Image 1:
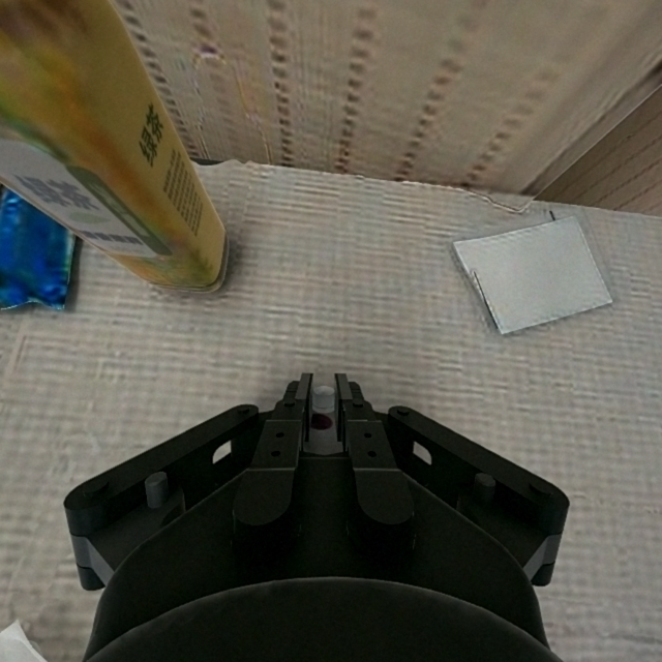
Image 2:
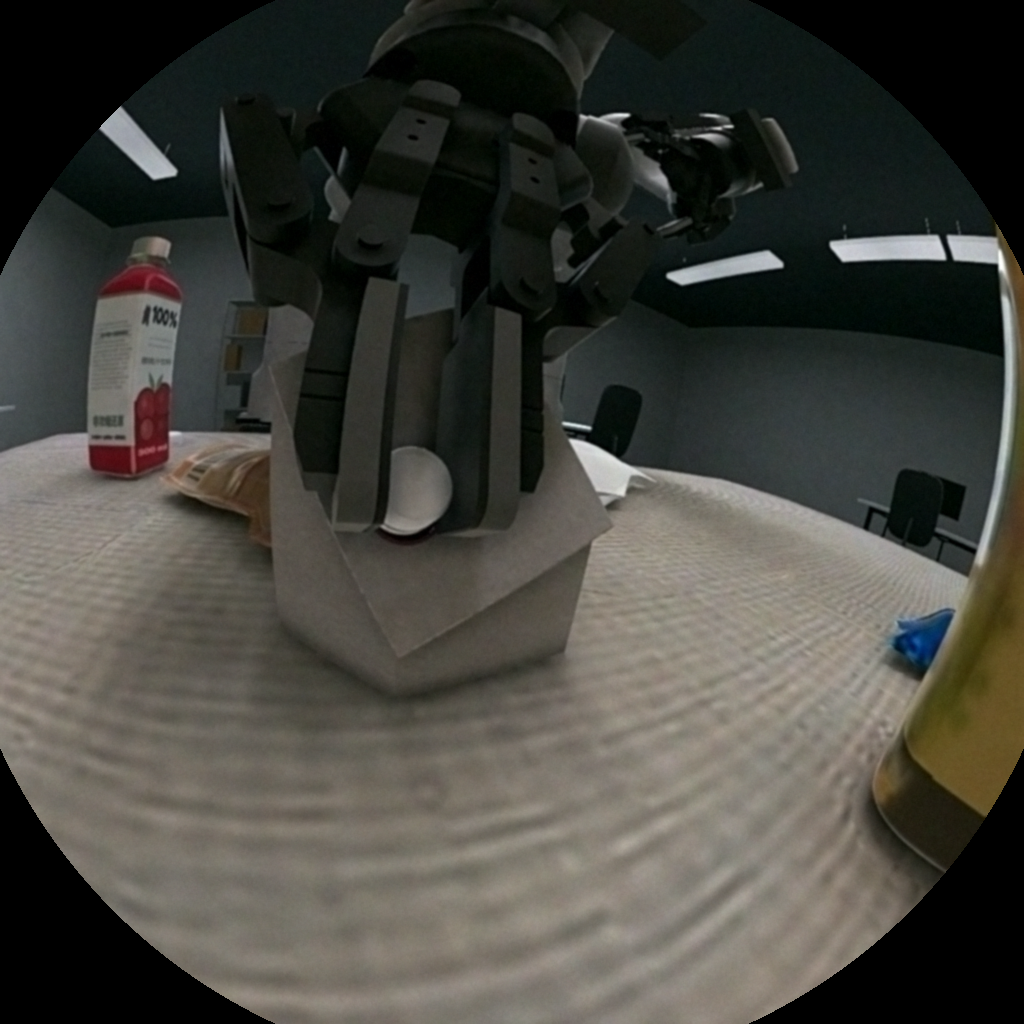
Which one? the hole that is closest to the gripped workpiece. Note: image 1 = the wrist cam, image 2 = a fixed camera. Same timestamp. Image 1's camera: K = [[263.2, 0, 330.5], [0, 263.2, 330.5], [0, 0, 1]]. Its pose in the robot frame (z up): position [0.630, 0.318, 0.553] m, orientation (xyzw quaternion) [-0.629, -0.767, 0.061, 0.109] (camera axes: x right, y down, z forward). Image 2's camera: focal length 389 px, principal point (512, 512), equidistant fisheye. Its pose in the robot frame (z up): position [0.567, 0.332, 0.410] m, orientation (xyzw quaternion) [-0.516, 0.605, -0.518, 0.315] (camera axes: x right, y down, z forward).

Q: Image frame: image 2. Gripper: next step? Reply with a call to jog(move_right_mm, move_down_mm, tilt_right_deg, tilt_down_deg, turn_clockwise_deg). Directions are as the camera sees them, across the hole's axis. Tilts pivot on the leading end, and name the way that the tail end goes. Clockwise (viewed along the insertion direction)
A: jog(1.6, -0.6, -7, -1, 0)
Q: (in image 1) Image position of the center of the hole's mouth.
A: (318, 421)
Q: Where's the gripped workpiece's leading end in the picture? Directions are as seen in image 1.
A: (323, 406)
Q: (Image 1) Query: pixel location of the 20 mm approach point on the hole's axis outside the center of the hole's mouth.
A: (323, 391)
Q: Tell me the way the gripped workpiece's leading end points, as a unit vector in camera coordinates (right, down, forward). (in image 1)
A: [-0.03, 0.97, 0.25]
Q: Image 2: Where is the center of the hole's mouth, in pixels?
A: (405, 505)
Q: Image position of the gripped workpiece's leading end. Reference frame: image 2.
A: (402, 496)
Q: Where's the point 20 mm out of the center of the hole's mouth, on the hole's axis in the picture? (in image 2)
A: (419, 477)
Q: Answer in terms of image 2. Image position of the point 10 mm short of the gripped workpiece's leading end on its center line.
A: (416, 483)
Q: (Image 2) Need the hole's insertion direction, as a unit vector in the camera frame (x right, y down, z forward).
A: [-0.36, 0.20, 0.91]
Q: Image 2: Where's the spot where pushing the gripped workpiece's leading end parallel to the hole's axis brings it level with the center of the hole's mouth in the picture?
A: (397, 507)
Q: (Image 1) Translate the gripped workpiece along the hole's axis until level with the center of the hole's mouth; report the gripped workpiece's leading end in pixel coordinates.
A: (321, 421)
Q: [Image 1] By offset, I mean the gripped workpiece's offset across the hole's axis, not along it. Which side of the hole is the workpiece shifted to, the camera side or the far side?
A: The far side, 0.7 mm.
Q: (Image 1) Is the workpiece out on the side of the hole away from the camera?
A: Yes
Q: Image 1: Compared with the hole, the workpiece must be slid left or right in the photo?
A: Left
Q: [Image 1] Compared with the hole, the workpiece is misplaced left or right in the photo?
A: Right
